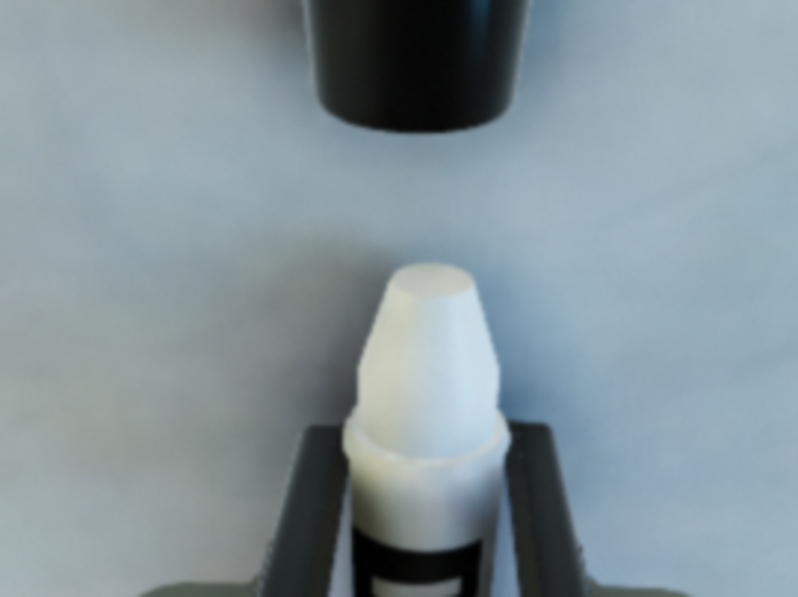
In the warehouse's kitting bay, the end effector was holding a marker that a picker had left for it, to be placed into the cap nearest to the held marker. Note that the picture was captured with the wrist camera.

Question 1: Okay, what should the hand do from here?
Tilt the marker's rear end 10° away from the camera, pivoting on its leading end. Move the marker 2 mm left and 3 mm towards the camera. Then slide it straight in.
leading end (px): (432, 279)
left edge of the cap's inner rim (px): (325, 92)
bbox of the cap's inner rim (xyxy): [325, 64, 503, 130]
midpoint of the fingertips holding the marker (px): (424, 496)
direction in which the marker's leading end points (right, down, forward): [0.03, -0.87, -0.50]
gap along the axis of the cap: 20 mm
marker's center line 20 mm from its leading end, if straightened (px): (426, 429)
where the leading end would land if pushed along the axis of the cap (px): (440, 81)
